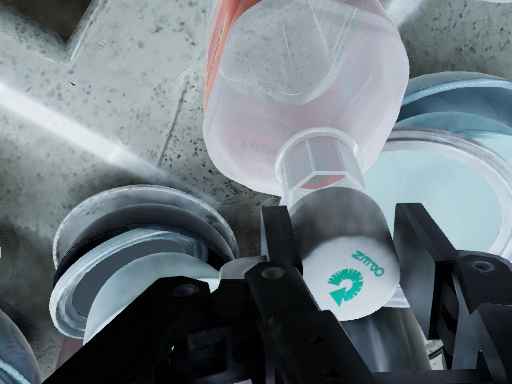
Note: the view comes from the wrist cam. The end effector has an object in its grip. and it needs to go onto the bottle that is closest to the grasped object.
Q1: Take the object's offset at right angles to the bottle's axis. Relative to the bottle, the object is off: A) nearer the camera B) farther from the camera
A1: A
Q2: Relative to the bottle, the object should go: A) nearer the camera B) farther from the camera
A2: B
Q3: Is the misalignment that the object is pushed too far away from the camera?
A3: No
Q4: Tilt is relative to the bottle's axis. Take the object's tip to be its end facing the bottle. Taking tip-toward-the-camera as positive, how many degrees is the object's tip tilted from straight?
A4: -8 degrees
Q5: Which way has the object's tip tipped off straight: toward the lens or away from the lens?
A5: Away from the lens, by 8°.
